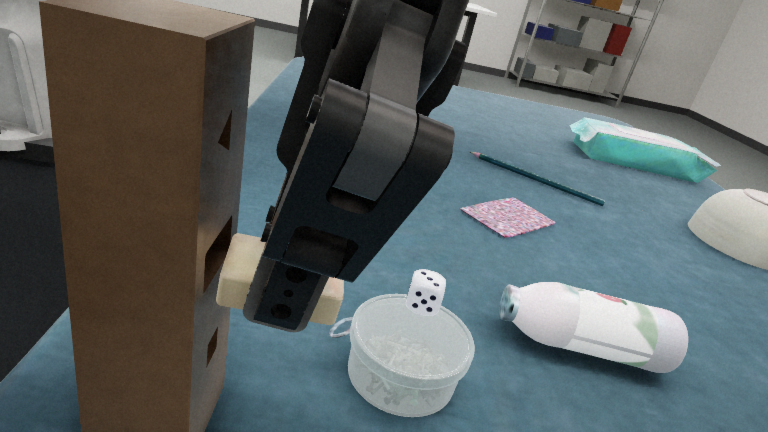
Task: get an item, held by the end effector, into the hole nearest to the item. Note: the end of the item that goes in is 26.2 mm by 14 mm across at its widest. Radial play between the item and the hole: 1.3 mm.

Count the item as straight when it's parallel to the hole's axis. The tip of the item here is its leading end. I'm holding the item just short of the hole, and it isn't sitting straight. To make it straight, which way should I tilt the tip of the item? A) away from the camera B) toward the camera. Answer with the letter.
A
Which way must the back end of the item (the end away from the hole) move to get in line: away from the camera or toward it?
Toward it
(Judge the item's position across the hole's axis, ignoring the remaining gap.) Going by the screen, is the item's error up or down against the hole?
The error is down on the screen.
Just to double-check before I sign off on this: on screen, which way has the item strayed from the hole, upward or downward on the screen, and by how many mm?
Downward, 4 mm
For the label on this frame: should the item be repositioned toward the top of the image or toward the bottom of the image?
Top
